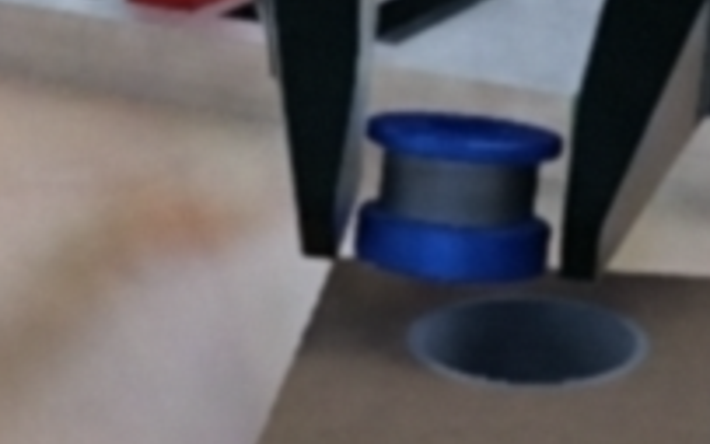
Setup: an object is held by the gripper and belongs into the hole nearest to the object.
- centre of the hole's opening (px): (526, 339)
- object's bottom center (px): (448, 262)
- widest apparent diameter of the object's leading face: 195 px
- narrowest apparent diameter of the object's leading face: 38 px
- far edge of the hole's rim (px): (527, 299)
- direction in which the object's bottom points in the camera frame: [-0.08, 0.95, 0.29]
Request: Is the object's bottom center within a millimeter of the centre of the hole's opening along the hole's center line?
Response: no
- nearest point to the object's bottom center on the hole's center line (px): (530, 273)
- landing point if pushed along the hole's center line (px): (446, 328)
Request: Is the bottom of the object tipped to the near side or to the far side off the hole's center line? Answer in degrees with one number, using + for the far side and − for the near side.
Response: -10
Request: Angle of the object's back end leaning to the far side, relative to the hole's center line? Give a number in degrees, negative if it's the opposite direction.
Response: 10
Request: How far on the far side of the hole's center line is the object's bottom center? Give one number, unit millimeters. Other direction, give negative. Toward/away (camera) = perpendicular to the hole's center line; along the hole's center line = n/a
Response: 2.4
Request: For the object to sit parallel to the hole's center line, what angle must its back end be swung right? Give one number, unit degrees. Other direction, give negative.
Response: -5
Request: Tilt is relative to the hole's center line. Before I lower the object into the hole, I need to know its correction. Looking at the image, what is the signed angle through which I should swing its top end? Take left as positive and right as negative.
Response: 5°
